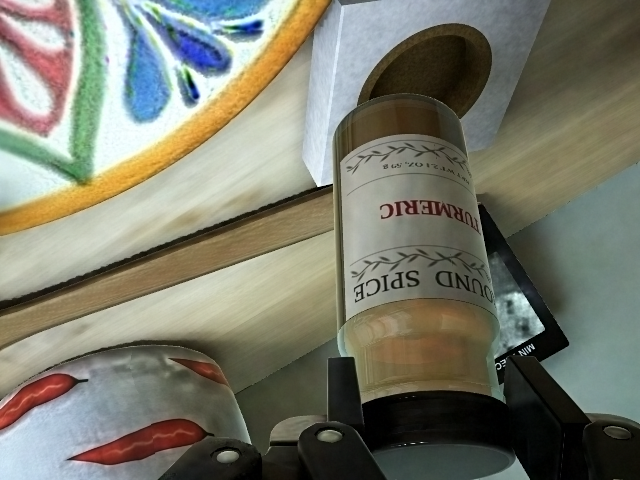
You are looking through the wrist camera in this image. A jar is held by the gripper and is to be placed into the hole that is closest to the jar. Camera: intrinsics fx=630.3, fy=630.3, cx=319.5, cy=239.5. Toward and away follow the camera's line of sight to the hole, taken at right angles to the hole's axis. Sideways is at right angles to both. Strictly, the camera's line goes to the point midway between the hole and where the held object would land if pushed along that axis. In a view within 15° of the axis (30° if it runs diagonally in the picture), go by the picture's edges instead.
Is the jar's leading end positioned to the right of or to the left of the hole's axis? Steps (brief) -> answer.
Leading end at [396, 137], hole at [425, 91]
Gap along the axis ≈ 17.2 mm
Pushed straight in, it lands at [375, 107]
Its miss has a component of 49.4 px left
Scale that way ≈ 2.78 px/mm
Offset = 49.4 / 2.78 = 17.8 mm
=> Left
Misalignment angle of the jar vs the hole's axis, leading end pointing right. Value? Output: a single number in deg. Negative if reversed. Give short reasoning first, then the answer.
Leading end at [396, 137]
50 mm back along its center line: [409, 258]
If it were straight, that would be at [468, 243]
The difference has a component of 55.8 px left
At about 3.27 px/mm, that's 55.8 / 3.27 = 17.1 mm
Its rear end leans asin(17.1 / 50) = 20° that way, so its leading end points right
=> 20
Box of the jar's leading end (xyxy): [333, 90, 460, 178]
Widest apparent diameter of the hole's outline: 131 px
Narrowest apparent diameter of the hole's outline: 82 px
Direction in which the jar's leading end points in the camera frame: [-0.01, -0.83, 0.55]
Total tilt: 22°
